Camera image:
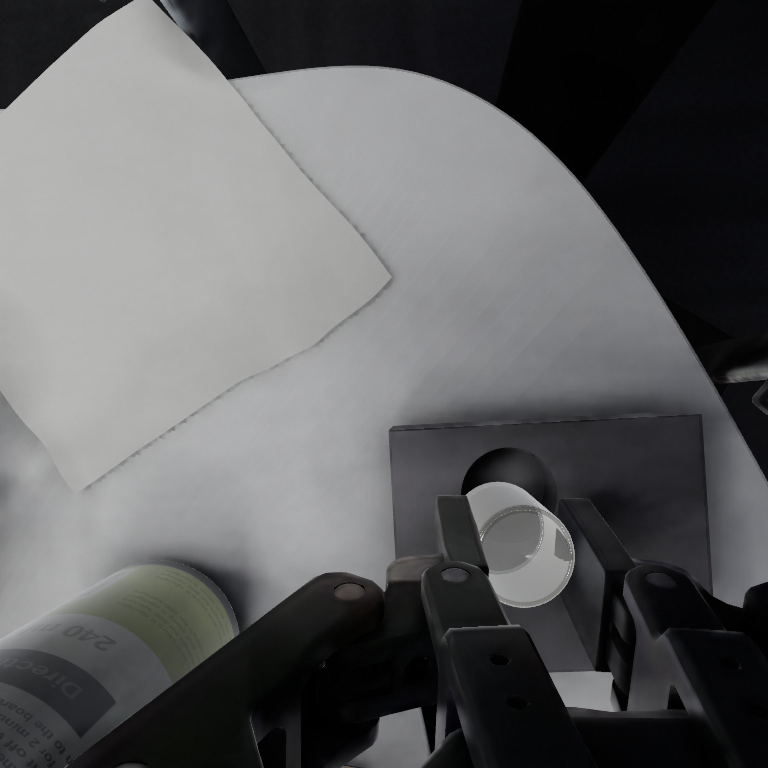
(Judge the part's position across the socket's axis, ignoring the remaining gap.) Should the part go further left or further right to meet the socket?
right
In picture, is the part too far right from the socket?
No
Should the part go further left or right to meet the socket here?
right
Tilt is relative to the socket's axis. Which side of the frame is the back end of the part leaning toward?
Right
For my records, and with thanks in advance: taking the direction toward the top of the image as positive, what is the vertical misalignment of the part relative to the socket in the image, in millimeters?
-8.3 mm
